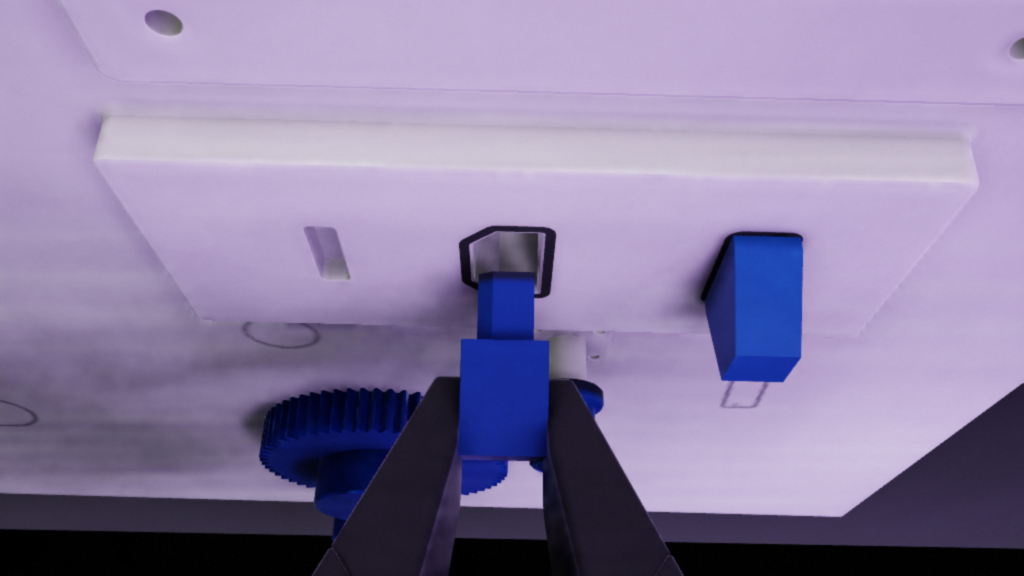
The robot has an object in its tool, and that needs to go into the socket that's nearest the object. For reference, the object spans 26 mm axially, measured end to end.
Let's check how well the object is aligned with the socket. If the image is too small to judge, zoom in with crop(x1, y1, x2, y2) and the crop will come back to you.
crop(390, 190, 700, 500)
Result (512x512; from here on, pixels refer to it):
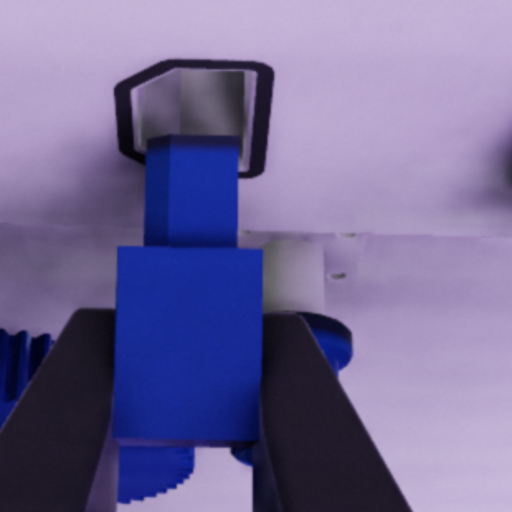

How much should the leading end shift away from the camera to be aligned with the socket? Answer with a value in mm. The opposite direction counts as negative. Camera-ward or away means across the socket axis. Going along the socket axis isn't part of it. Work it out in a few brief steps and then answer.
Leading end at [191, 155], socket at [192, 122]
Gap along the axis ≈ 3.4 mm
Pushed straight in, it lands at [192, 123]
Its miss has a component of 1.1 px further from the camera
Scale that way ≈ 5.17 px/mm
Offset = 1.1 / 5.17 = 0.2 mm
So: -0.2

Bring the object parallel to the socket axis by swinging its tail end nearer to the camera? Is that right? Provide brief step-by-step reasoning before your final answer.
If it were straight, the object would be seen about 63° from end-on
It's seen about 78° from end-on
Its tail end leans 78 - 63 = 15° further from the camera, so its leading end points nearer to the camera
So: Yes

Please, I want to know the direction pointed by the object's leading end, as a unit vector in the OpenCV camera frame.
[0.02, -0.98, 0.21]

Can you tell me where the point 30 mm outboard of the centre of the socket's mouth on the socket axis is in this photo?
[182, 436]

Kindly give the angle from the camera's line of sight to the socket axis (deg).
61°

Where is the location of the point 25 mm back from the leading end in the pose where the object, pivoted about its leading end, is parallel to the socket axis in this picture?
[183, 418]

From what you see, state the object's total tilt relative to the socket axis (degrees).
15°
